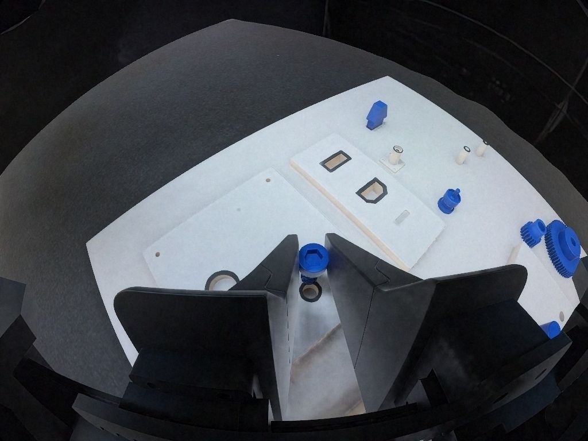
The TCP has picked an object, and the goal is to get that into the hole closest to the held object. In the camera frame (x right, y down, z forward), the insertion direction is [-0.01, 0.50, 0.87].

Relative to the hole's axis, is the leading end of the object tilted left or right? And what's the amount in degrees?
0°
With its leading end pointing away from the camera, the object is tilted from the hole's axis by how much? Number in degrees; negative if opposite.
+1
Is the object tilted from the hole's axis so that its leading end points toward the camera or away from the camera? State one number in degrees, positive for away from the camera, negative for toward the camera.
+1
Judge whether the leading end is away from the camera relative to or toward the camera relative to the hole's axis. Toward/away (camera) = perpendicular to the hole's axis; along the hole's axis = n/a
Away
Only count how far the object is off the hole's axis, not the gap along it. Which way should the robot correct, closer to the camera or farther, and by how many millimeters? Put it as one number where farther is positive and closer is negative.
-3.1 mm
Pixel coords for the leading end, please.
[308, 277]
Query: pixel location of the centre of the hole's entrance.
[310, 291]
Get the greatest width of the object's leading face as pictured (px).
16 px
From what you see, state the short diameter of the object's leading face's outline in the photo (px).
15 px
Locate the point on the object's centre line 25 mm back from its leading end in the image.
[312, 259]
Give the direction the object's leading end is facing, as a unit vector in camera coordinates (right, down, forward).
[0.00, 0.49, 0.87]
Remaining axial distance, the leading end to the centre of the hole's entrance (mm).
Hard to tell from nearly end-on: roughly 9 to 24 mm. A side view would settle it.
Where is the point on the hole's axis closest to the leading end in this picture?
[312, 284]
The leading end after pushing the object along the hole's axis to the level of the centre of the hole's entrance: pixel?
[307, 284]
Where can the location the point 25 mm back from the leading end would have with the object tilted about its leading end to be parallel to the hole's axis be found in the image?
[313, 259]
